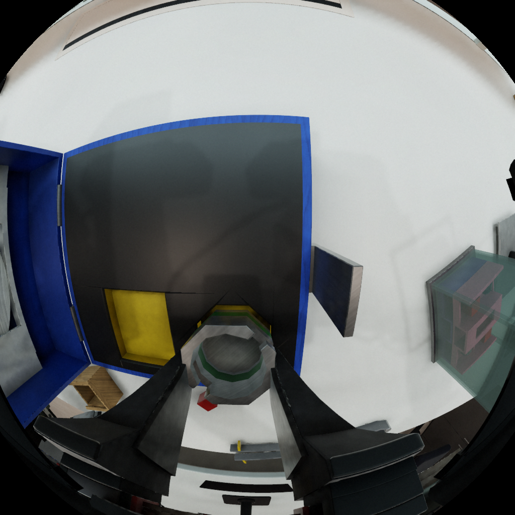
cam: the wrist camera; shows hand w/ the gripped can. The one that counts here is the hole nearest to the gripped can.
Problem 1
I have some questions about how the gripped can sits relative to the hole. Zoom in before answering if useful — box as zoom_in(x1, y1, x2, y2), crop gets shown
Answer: zoom_in(170, 290, 290, 410)
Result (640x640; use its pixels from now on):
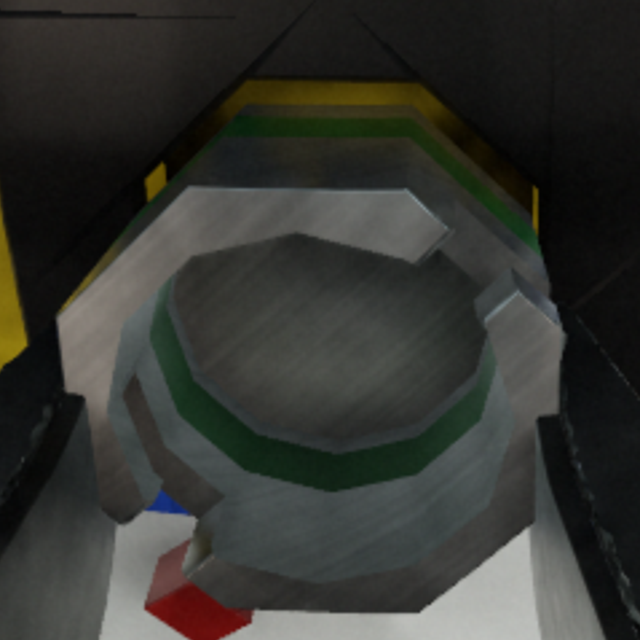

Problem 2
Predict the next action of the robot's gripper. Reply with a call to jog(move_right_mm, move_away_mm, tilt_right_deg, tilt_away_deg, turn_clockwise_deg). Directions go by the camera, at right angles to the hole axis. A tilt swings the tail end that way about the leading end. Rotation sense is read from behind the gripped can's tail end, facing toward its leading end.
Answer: jog(-0.3, -0.1, 1, 12, 0)
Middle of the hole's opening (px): [337, 264]
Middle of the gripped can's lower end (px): [335, 290]
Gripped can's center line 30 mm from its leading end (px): [307, 422]
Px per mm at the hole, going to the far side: 7.4
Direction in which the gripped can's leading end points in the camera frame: [-0.03, 0.02, 1.00]
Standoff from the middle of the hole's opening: 5.0 mm
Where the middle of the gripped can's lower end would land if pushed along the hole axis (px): [339, 265]
